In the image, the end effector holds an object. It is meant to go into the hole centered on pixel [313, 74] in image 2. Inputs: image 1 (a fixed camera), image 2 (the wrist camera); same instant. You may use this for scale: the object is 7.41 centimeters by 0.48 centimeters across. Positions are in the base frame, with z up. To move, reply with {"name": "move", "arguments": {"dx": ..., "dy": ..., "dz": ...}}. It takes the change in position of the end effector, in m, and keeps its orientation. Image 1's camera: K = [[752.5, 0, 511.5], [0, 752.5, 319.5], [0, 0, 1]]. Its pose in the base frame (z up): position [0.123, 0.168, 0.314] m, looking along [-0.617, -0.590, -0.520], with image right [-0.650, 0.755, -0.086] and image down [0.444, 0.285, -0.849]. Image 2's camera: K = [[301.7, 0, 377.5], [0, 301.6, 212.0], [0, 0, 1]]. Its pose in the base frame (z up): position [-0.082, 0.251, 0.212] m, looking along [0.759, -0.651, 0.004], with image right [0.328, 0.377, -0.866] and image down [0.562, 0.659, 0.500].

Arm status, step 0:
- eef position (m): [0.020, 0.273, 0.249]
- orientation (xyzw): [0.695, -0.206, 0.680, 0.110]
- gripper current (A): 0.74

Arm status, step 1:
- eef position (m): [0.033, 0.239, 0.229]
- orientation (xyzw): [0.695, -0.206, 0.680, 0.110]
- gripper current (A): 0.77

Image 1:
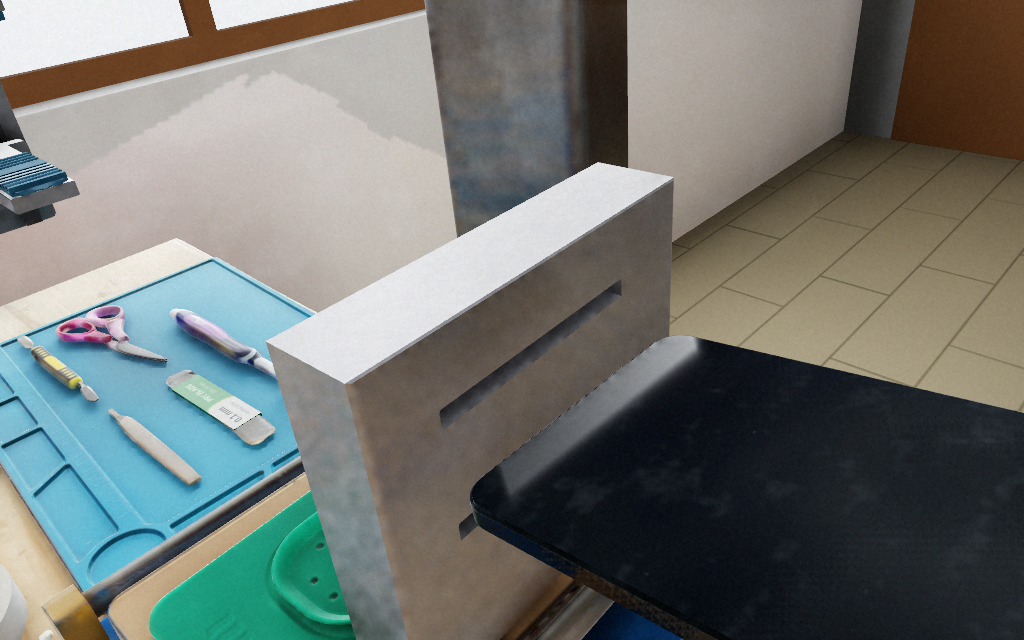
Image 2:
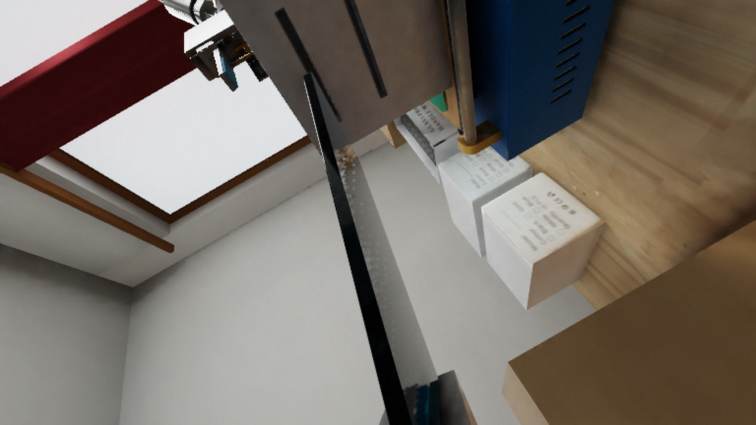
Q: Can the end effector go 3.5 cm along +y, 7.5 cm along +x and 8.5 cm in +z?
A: {"name": "move", "arguments": {"dx": 0.075, "dy": 0.035, "dz": 0.085}}
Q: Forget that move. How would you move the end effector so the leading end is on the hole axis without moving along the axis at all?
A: {"name": "move", "arguments": {"dx": -0.020, "dy": 0.000, "dz": -0.004}}
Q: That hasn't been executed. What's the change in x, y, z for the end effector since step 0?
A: [0.013, -0.034, -0.020]
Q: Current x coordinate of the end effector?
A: 0.033 m
